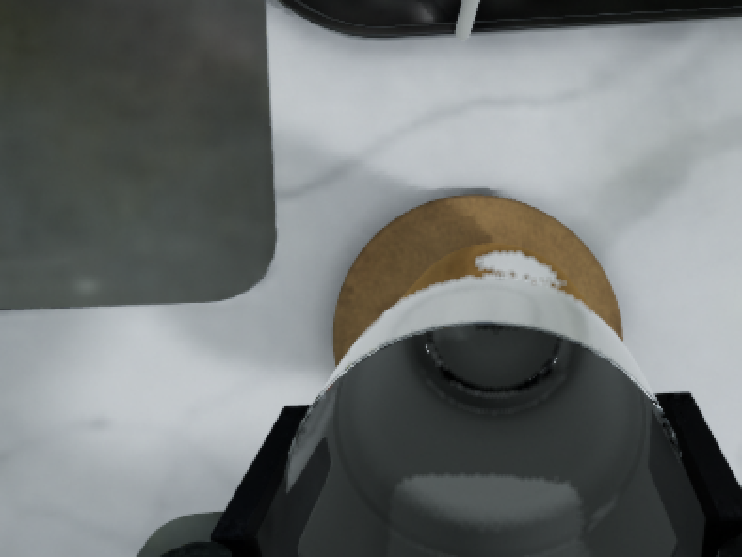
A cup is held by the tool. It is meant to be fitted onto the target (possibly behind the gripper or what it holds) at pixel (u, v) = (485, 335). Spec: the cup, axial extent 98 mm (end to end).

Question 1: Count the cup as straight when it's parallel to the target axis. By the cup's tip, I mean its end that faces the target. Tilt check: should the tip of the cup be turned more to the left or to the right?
left

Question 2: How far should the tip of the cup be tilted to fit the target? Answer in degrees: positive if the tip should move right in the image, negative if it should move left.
-9.8°

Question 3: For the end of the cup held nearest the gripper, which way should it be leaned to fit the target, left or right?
right

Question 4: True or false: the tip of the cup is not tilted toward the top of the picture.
False
